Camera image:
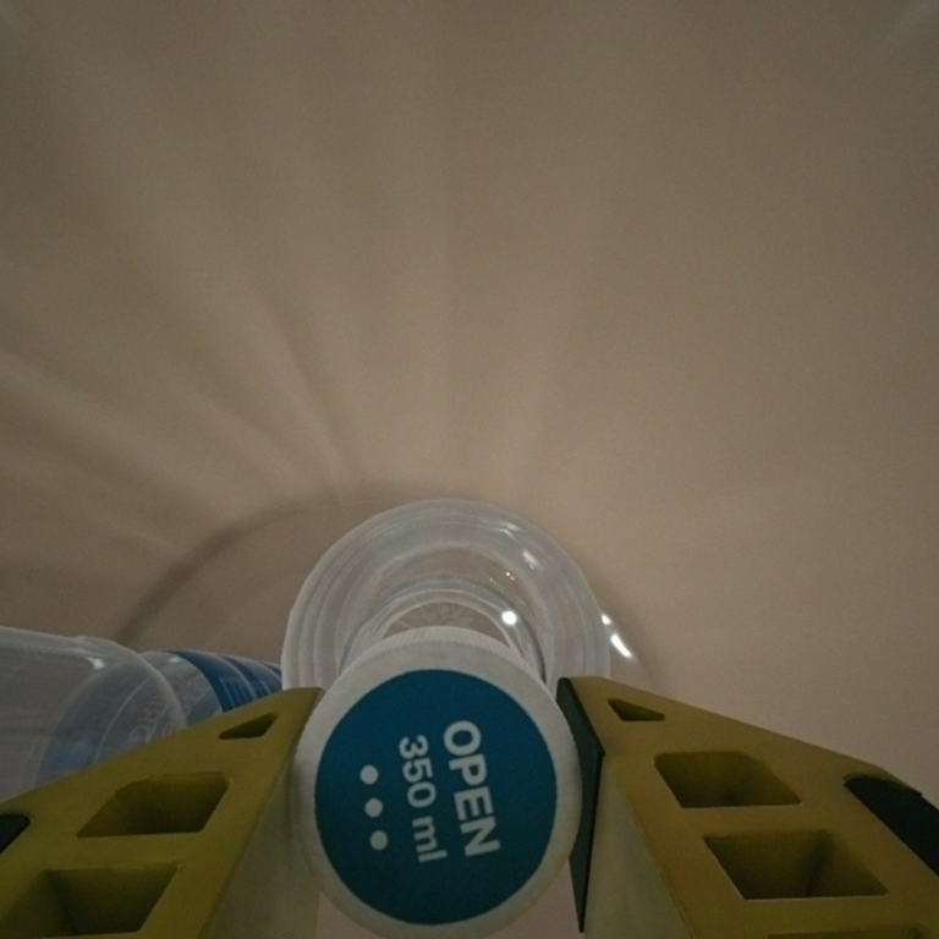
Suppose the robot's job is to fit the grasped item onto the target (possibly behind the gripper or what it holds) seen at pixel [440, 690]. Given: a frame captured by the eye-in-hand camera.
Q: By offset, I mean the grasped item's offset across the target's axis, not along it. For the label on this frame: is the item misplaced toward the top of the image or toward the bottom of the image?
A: Bottom
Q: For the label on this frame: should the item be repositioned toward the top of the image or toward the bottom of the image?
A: Top
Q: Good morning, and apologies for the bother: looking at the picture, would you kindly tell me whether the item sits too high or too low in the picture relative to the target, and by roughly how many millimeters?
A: Too low, by 7 mm
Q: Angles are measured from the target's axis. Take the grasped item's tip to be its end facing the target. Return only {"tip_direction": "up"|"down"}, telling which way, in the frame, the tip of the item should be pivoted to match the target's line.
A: {"tip_direction": "down"}
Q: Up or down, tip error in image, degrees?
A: Up 3°
